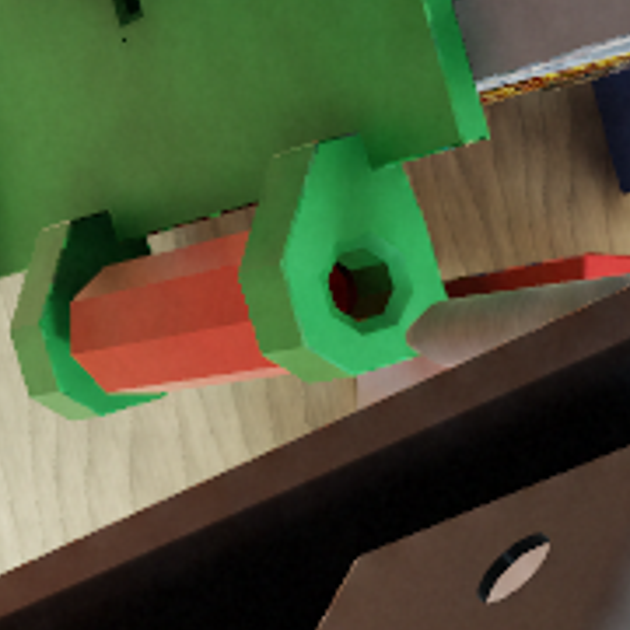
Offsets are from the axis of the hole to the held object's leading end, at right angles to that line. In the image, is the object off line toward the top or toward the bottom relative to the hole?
Toward the bottom
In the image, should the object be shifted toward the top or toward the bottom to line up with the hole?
Toward the top
